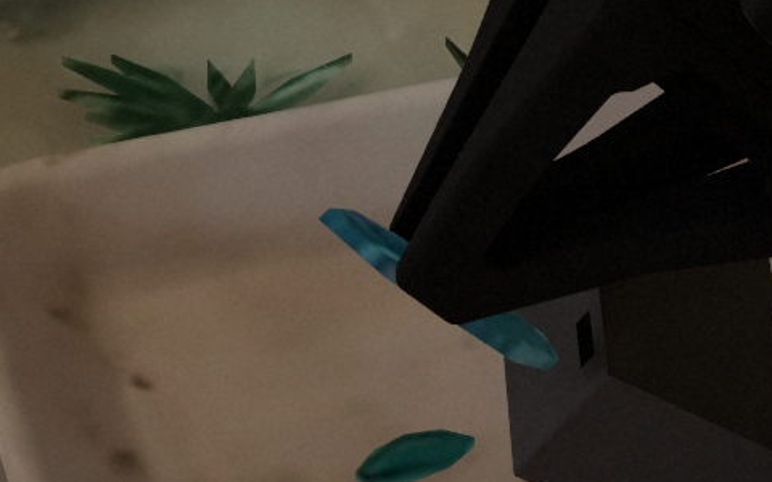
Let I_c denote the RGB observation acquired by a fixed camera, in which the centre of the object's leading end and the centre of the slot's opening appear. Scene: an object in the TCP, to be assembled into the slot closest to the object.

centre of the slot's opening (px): (585, 338)
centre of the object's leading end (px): (553, 361)
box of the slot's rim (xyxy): [575, 309, 594, 368]
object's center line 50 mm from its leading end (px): (328, 214)
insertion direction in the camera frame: [0.83, 0.39, 0.40]
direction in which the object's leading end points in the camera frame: [0.73, 0.49, 0.47]
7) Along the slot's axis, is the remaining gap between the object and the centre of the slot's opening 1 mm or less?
no
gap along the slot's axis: 6.3 mm
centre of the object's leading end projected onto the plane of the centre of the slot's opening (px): (583, 375)
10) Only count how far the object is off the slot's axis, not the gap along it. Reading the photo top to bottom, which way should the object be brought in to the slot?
Toward the top
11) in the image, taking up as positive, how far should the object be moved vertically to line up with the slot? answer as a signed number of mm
+5.7 mm
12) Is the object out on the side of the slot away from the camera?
No
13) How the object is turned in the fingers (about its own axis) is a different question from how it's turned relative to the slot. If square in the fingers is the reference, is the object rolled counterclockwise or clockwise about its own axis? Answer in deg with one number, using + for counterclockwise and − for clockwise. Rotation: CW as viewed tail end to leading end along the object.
0
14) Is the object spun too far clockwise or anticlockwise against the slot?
anticlockwise
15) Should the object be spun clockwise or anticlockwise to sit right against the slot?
clockwise
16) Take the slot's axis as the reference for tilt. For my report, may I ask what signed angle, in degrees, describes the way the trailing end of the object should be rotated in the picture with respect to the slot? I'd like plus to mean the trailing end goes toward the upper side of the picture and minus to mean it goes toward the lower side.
-7°
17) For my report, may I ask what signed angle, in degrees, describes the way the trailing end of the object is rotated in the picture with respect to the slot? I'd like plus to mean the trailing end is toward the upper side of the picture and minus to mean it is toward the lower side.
+7°
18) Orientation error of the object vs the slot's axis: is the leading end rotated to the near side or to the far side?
far side
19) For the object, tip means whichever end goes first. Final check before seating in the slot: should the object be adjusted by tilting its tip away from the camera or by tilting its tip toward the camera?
It should be adjusted by tilting its tip 5° toward the camera.
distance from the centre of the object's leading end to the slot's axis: 7.8 mm
